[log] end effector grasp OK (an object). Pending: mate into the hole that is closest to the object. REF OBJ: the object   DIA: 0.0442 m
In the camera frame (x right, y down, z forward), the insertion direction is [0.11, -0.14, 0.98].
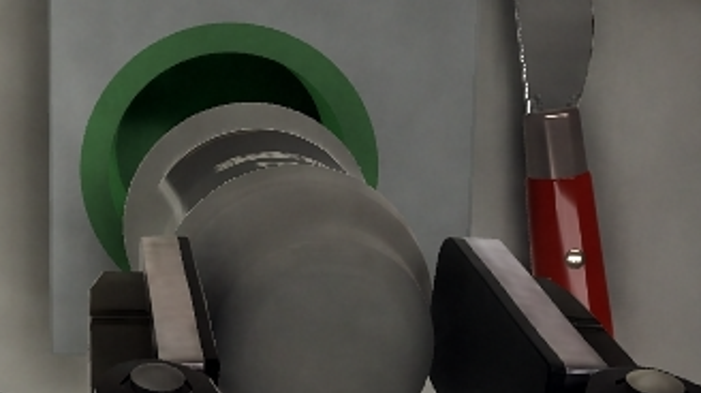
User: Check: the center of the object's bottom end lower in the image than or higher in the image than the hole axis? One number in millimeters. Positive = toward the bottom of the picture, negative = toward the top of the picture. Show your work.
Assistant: Leading end at (245, 222), hole at (227, 170)
Gap along the axis ≈ 24.9 mm
Pushed straight in, it lands at (237, 201)
Its miss has a component of 30.1 px toward the bottom of the picture
Scale that way ≈ 4.94 px/mm
Offset = 30.1 / 4.94 = 6.1 mm
=> 6.1

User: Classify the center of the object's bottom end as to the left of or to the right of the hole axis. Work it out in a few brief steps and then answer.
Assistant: Leading end at (245, 222), hole at (227, 170)
Gap along the axis ≈ 24.9 mm
Pushed straight in, it lands at (237, 201)
Its miss has a component of 11.4 px to the right
Scale that way ≈ 5.06 px/mm
Offset = 11.4 / 5.06 = 2.3 mm
=> right

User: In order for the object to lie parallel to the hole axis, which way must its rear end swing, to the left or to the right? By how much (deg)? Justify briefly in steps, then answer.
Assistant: Leading end at (245, 222)
50 mm back along its center line: (296, 305)
If it were straight, that would be at (267, 285)
The difference has a component of 30.1 px to the right
At about 7.19 px/mm, that's 30.1 / 7.19 = 4.2 mm
Its rear end leans asin(4.2 / 50) = 5° that way, so its leading end points to the left
=> 5 deg left

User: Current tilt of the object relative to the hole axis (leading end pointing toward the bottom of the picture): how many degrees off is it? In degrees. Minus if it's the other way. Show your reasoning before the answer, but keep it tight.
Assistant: Leading end at (245, 222)
50 mm back along its center line: (296, 305)
If it were straight, that would be at (267, 285)
The difference has a component of 20.6 px toward the bottom of the picture
At about 6.91 px/mm, that's 20.6 / 6.91 = 3.0 mm
Its rear end leans asin(3.0 / 50) = 3° that way, so its leading end points toward the top of the picture
=> -3

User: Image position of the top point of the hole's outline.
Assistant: (229, 52)

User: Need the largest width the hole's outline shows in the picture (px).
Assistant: 240

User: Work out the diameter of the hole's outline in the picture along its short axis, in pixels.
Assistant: 233

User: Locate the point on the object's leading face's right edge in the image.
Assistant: (368, 222)

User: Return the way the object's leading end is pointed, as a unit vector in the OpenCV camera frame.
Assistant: [0.03, -0.20, 0.98]

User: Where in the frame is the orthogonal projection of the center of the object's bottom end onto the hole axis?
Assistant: (233, 189)

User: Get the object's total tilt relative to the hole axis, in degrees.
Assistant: 6
